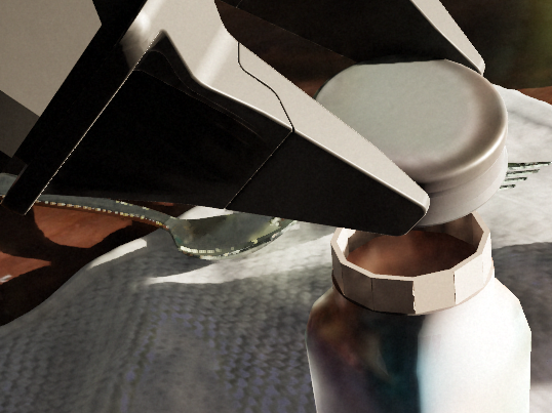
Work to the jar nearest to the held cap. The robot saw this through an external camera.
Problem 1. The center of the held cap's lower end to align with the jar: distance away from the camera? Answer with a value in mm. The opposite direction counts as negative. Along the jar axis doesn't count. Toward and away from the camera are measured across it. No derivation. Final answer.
19.1
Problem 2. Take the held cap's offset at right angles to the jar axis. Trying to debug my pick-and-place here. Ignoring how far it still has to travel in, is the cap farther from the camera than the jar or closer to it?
Closer
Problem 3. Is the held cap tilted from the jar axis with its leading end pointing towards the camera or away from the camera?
Away
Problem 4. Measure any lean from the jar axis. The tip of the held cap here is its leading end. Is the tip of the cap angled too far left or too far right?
Too far left
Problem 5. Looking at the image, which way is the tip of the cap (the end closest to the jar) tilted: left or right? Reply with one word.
left
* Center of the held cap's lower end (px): (407, 161)
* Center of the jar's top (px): (410, 236)
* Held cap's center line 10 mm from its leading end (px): (406, 124)
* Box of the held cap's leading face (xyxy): [306, 98, 507, 229]
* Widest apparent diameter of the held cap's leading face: 201 px
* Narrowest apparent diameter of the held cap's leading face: 131 px
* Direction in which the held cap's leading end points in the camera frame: [0.02, 0.77, 0.64]
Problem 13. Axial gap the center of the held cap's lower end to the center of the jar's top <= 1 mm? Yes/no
No
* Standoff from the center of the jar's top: 30.7 mm
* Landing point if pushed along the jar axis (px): (415, 283)
